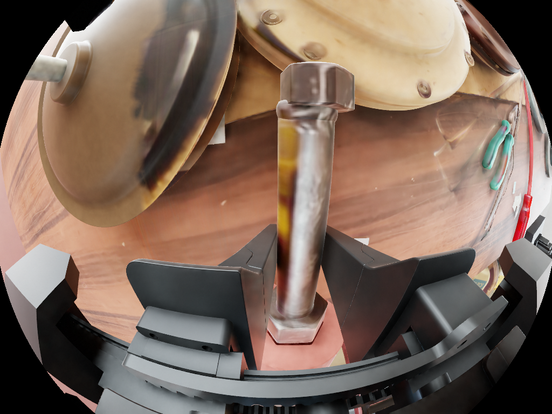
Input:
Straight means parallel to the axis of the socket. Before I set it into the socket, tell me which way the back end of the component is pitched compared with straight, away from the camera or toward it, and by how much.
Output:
Toward the camera by 4.5°
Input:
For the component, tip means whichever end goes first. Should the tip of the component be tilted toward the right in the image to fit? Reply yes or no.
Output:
no
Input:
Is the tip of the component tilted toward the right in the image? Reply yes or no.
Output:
yes
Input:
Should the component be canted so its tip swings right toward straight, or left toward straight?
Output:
Left
